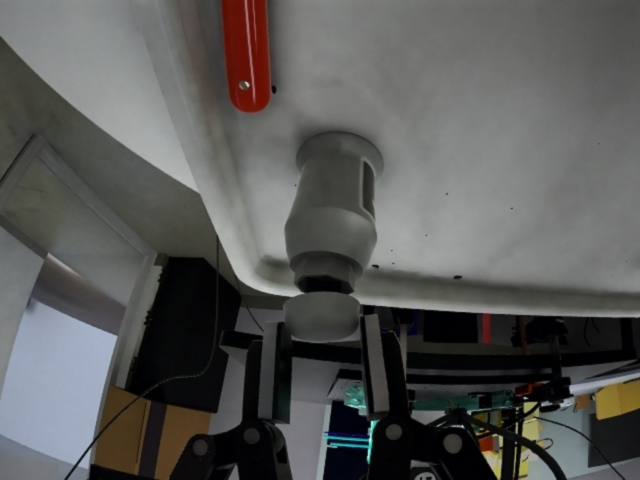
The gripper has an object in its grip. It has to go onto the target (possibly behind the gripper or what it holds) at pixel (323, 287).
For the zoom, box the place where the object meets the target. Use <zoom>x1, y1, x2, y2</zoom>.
<zoom>260, 240, 400, 380</zoom>
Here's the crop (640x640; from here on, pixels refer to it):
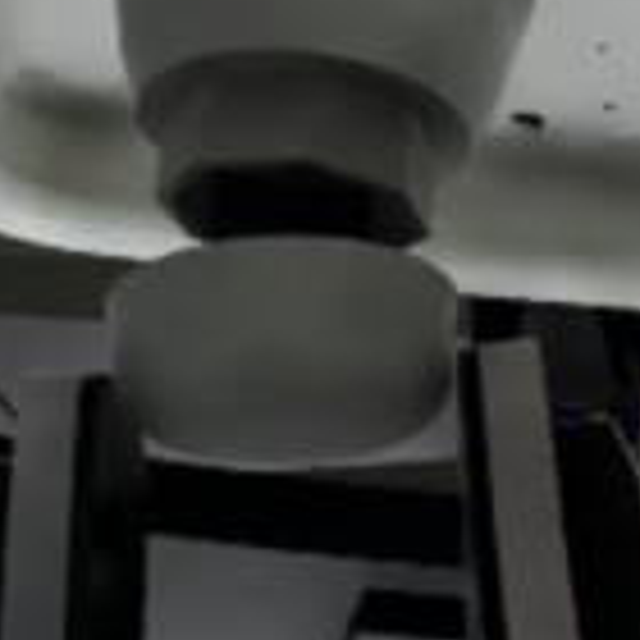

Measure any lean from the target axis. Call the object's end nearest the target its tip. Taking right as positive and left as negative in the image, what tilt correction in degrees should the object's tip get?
8°

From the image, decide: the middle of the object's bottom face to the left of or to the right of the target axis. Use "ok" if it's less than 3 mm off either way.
ok

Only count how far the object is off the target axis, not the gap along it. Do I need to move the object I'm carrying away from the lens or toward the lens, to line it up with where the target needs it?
I need to move it toward the lens.

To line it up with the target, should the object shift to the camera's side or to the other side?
the camera's side

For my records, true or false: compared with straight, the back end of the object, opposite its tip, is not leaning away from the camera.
True

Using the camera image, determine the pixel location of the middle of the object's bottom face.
(282, 310)

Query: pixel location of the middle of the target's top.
(291, 216)

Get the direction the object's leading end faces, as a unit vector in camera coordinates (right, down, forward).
[-0.02, -0.82, 0.57]

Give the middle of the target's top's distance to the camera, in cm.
12.7 cm

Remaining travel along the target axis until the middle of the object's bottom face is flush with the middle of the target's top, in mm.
8.1 mm

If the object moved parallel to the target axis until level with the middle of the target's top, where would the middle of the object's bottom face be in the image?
(293, 223)

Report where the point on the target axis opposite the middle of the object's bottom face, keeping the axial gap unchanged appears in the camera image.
(280, 304)
